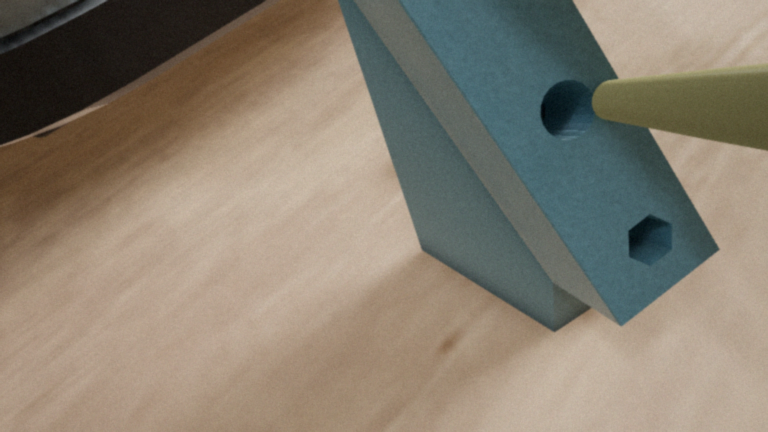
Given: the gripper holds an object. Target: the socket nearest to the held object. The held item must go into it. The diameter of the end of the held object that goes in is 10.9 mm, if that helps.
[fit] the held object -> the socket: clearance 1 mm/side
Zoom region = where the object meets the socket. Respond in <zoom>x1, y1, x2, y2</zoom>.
<zoom>450, 0, 760, 310</zoom>
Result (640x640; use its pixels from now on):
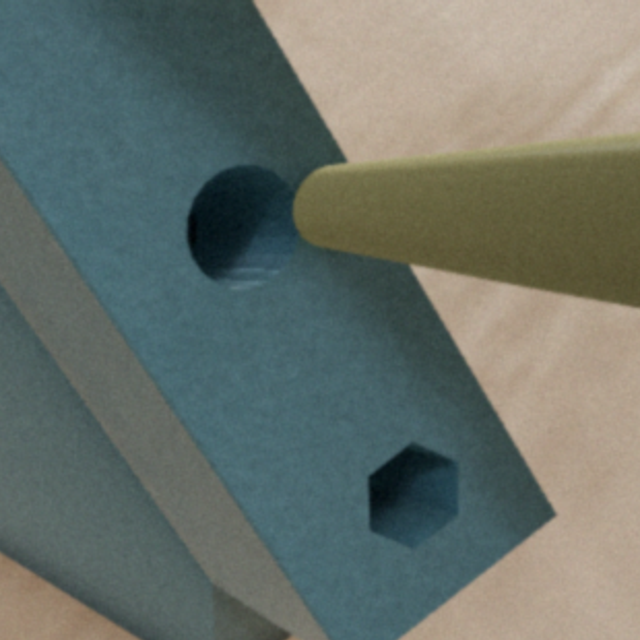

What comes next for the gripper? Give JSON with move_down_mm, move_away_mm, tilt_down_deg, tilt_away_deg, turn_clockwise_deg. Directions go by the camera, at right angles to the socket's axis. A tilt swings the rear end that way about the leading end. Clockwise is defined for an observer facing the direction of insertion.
{"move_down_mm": 1.6, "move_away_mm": -9.6, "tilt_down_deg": -4, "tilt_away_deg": 0, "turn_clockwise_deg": 0}

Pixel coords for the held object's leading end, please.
(329, 206)

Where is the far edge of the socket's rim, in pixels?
(300, 223)

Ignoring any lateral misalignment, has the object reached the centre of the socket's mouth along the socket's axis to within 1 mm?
yes

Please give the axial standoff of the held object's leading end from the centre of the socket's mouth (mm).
0.4 mm

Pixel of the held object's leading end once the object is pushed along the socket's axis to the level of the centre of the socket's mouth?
(328, 206)
